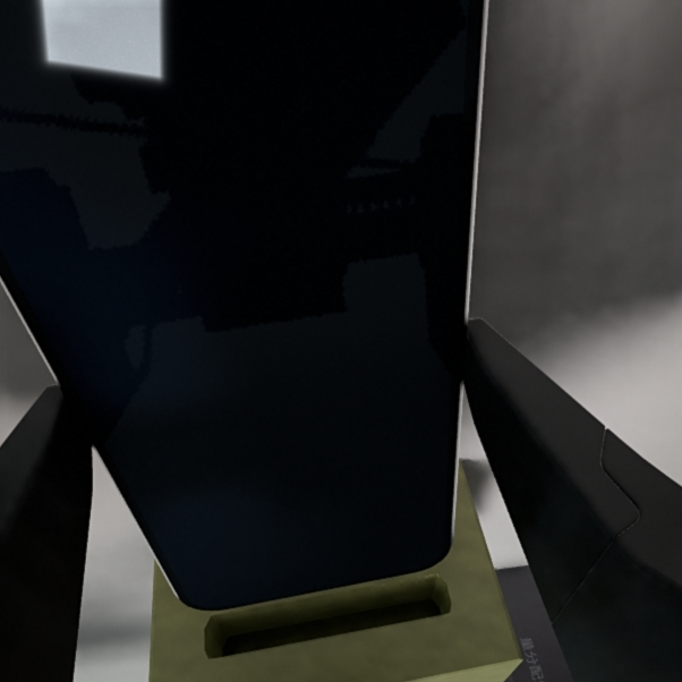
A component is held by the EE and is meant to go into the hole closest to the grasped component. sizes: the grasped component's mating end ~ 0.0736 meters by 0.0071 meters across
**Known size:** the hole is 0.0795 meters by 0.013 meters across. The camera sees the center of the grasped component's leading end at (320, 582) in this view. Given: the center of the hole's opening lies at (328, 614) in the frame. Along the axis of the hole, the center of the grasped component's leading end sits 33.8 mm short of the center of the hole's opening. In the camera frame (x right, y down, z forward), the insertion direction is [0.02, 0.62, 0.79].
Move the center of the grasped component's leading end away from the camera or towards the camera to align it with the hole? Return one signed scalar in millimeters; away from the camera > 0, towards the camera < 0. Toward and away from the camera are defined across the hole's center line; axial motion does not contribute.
0
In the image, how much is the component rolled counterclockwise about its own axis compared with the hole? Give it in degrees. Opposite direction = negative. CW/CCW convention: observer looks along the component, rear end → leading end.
0
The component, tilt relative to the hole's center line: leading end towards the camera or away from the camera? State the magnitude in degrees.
11 degrees towards
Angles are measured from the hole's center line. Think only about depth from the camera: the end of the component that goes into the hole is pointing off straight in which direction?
Toward the camera
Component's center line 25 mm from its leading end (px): (309, 531)
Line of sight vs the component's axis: 29 degrees
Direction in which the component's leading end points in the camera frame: [0.07, 0.75, 0.66]
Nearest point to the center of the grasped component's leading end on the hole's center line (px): (320, 580)
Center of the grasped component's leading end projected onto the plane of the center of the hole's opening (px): (328, 615)
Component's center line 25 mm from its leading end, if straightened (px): (313, 549)
